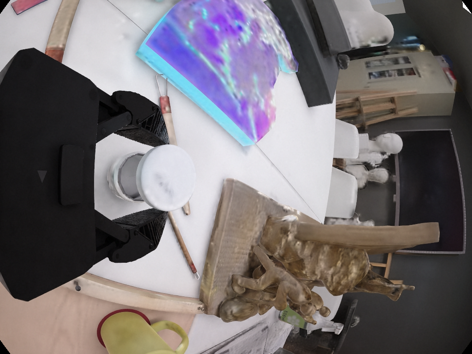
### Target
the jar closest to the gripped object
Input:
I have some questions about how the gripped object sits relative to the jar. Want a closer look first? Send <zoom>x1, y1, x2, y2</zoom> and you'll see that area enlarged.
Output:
<zoom>90, 100, 220, 230</zoom>
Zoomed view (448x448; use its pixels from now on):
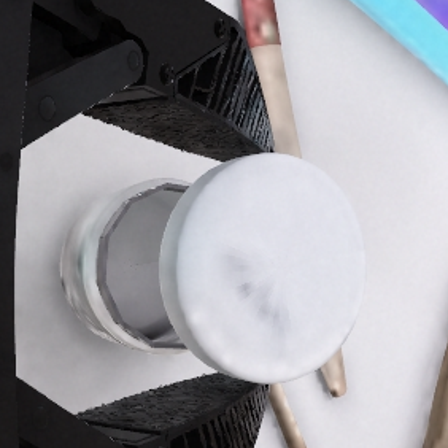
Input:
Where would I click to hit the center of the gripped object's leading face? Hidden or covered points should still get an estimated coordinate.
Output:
[260, 268]
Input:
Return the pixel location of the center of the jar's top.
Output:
[179, 266]
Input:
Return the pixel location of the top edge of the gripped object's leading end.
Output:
[262, 156]
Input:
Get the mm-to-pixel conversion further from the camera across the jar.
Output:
2.9
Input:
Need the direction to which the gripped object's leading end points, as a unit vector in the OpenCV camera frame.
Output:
[-0.79, -0.01, 0.62]
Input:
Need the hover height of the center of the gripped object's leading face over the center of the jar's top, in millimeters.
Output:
44
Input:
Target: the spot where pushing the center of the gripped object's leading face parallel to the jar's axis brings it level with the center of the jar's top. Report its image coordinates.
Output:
[197, 268]
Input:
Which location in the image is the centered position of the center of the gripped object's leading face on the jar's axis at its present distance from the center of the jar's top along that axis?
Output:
[238, 266]
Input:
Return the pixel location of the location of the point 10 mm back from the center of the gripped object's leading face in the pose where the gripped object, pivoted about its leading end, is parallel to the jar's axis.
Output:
[278, 268]
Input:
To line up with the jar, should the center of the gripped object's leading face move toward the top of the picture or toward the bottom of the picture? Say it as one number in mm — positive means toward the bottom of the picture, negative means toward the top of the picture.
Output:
-1
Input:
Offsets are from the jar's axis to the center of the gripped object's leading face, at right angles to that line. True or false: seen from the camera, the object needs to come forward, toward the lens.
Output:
True
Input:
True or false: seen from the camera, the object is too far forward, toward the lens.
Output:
False
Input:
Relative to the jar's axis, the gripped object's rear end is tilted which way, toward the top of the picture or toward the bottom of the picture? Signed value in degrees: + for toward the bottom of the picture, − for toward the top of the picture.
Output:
+1
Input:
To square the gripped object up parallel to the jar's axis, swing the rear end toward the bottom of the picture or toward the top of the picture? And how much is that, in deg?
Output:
1 deg up
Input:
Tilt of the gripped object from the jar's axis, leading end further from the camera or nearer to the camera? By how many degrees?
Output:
4 deg nearer
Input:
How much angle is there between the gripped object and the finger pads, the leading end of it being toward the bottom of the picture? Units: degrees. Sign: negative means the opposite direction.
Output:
0
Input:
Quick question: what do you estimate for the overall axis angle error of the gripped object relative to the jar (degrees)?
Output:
4
